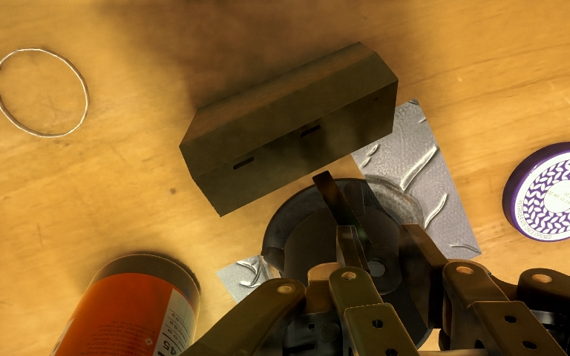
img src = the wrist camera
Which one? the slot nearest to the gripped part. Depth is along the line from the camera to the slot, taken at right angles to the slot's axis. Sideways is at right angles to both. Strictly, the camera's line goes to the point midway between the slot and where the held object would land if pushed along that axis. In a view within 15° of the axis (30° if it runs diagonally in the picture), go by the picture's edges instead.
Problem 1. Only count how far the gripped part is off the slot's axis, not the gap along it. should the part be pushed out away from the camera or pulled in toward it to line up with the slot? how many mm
pulled in toward the camera, 8.0 mm

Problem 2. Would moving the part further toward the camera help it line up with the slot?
Yes

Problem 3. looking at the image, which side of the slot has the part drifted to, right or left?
left

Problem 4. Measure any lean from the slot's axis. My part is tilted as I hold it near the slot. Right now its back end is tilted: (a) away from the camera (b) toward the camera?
a
